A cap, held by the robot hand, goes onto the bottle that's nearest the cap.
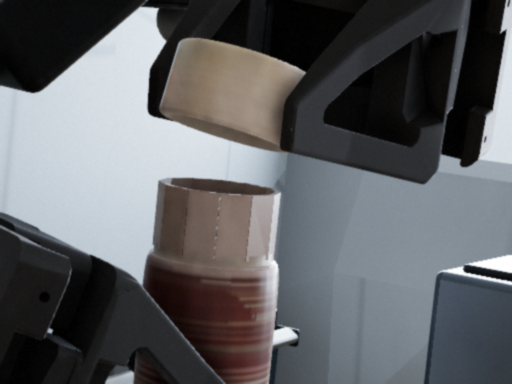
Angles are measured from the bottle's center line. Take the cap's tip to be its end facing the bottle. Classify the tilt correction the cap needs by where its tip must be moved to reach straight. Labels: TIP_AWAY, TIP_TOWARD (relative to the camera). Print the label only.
TIP_AWAY

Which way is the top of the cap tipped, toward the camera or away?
away

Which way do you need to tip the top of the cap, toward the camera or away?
toward

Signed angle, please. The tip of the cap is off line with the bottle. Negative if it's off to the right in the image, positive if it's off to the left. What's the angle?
12°

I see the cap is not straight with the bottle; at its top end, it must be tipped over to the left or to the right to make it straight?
It must be tipped to the left.
